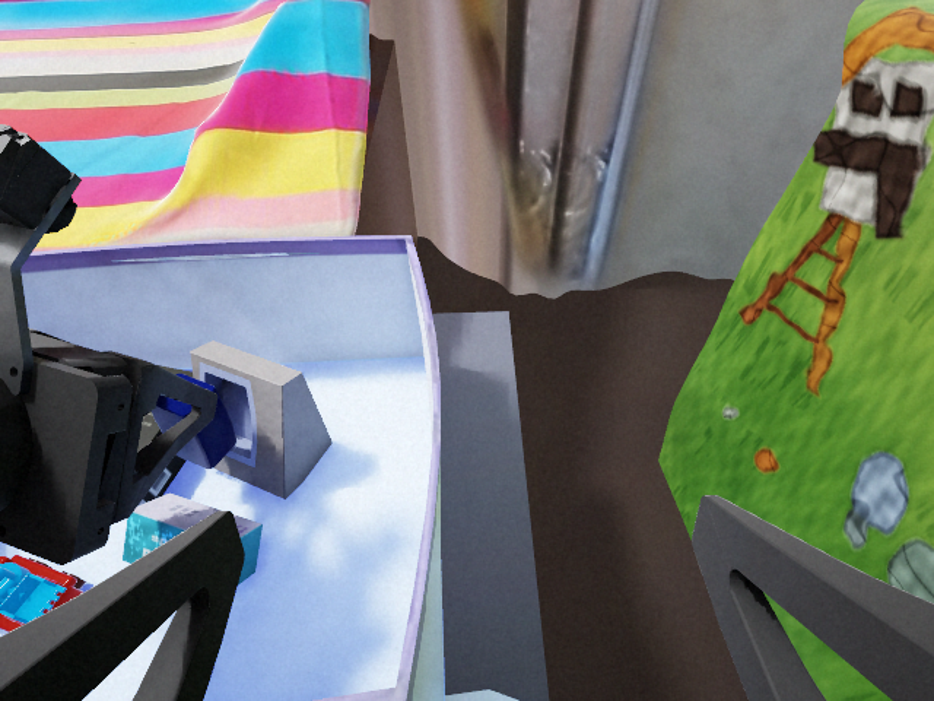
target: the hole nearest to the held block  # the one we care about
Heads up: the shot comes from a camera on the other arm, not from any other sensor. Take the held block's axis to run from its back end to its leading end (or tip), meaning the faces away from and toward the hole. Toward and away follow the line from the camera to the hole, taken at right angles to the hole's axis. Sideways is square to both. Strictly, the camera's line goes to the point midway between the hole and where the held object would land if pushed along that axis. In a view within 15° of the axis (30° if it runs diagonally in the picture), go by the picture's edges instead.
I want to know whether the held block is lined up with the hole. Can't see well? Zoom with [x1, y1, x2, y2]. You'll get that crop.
[100, 250, 340, 490]
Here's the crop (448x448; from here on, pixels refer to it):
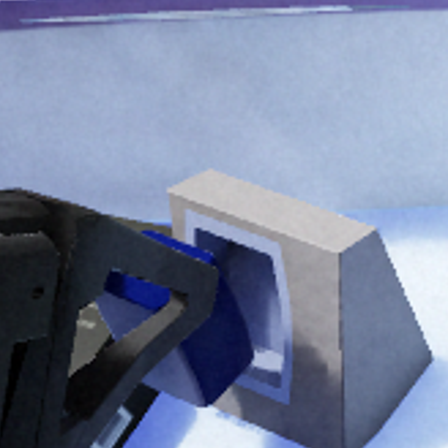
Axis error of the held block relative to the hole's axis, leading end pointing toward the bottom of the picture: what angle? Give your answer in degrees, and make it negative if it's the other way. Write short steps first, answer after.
Leading end at (204, 294)
10 mm back along its center line: (181, 316)
If it were straight, that would be at (178, 309)
The difference has a component of 7.3 px toward the bottom of the picture
At about 3.32 px/mm, that's 7.3 / 3.32 = 2.2 mm
Its back end leans asin(2.2 / 10) = 13° that way, so its leading end points toward the top of the picture
Final answer: -13
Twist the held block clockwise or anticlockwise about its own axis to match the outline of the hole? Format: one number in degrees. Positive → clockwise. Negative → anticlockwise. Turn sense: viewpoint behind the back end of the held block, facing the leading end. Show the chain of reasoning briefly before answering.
Across its leading end, its midline runs from (166, 278) to (244, 309)
Matched to the hole, that would run from (166, 279) to (243, 308)
So it's rolled about 2° clockwise
Final answer: -2
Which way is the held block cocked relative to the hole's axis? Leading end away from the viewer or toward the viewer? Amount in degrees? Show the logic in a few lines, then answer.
If it were straight, the held block would be seen about 56° from end-on
It's seen about 67° from end-on
Its back end leans 67 - 56 = 11° away from the viewer, so its leading end points toward the viewer
Final answer: 11 degrees toward
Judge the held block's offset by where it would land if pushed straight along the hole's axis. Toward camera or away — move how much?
5.0 mm away from the camera.
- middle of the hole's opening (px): (238, 310)
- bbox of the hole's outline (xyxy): [188, 224, 286, 392]
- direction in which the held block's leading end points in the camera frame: [0.36, -0.62, 0.70]
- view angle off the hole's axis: 55 degrees
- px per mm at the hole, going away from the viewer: 1.9
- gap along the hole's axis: 9.4 mm
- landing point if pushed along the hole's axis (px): (227, 280)
